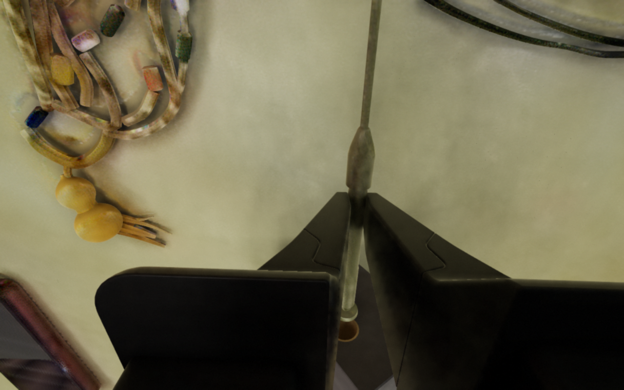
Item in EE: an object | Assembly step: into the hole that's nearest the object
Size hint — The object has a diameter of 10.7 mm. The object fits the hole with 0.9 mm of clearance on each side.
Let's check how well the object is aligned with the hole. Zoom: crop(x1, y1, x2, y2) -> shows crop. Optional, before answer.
crop(260, 220, 420, 380)
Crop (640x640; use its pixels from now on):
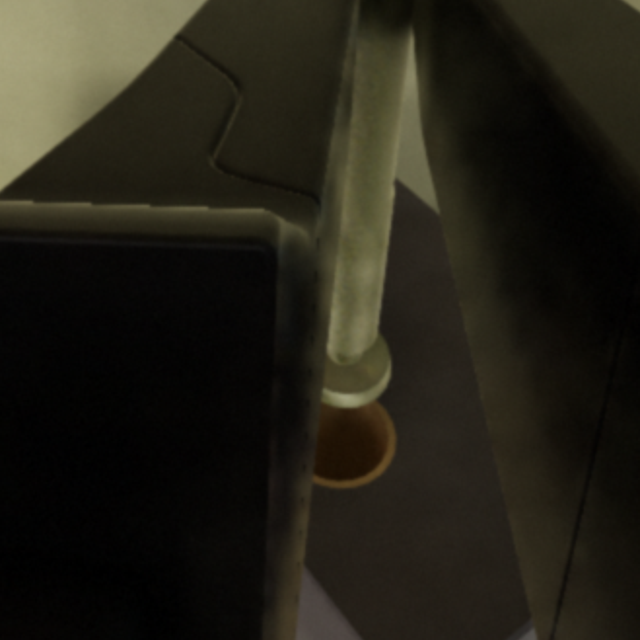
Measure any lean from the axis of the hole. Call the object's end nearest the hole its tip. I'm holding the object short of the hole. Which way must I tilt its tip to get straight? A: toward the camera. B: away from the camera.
A
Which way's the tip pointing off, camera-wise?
Away from the camera.
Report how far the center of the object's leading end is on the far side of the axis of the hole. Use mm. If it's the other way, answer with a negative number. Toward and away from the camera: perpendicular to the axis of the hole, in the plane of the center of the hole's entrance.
-2
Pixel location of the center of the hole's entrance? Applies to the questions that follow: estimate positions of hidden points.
(335, 433)
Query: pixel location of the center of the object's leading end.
(342, 374)
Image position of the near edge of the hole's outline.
(331, 480)
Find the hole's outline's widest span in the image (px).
107 px
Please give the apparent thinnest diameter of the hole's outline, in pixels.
90 px
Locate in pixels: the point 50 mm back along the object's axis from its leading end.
(375, 43)
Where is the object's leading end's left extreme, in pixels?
(297, 368)
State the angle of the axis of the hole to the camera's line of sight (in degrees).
37 deg
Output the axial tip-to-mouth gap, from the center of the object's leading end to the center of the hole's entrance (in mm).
12 mm
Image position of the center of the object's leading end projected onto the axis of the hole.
(341, 363)
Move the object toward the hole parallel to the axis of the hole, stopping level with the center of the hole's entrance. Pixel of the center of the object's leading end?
(336, 444)
